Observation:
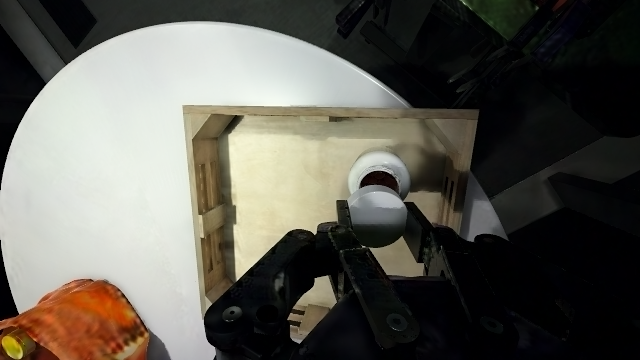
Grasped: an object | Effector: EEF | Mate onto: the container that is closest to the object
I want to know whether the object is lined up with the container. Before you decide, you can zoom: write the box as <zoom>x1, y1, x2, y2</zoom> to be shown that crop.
<zoom>310, 130, 440, 260</zoom>
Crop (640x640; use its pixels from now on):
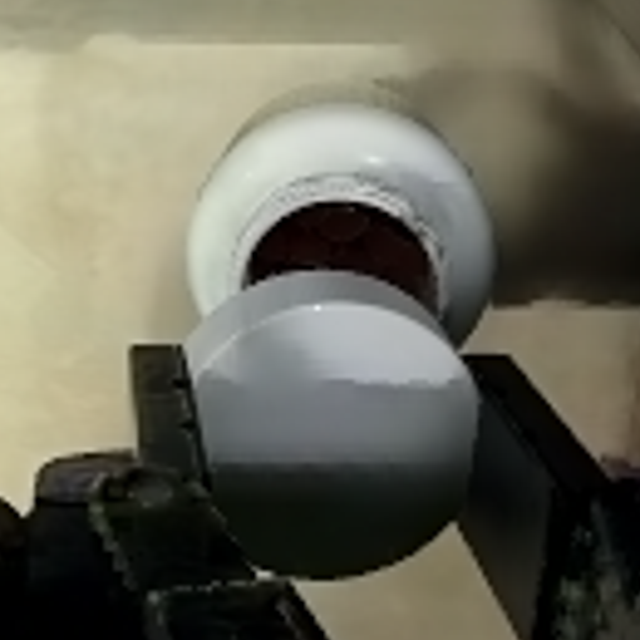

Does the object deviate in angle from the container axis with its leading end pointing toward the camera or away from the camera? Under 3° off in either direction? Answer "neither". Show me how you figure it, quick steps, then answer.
If it were straight, the object would be seen about 20° from end-on
It's seen about 28° from end-on
Its back end leans 28 - 20 = 8° away from the camera, so its leading end points toward the camera
Answer: toward

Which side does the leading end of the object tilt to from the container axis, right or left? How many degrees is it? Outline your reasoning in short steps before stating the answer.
Leading end at [313, 408]
10 mm back along its center line: [327, 443]
If it were straight, that would be at [312, 435]
The difference has a component of 14.9 px right
At about 8.07 px/mm, that's 14.9 / 8.07 = 1.8 mm
Its back end leans asin(1.8 / 10) = 10° that way, so its leading end points left
Answer: left, 10°

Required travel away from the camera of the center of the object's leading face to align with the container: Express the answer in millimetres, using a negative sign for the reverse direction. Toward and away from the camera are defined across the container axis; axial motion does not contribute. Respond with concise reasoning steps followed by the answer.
Leading end at [313, 408], container at [337, 292]
Gap along the axis ≈ 42.6 mm
Pushed straight on, it lands at [315, 322]
Its miss has a component of 29.8 px away from the camera
Scale that way ≈ 5.8 px/mm
Offset = 29.8 / 5.8 = 5.1 mm
Answer: -5.1
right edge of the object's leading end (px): [463, 400]
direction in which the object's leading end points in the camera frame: [0.02, -0.32, 0.95]
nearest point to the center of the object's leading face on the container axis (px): [340, 372]
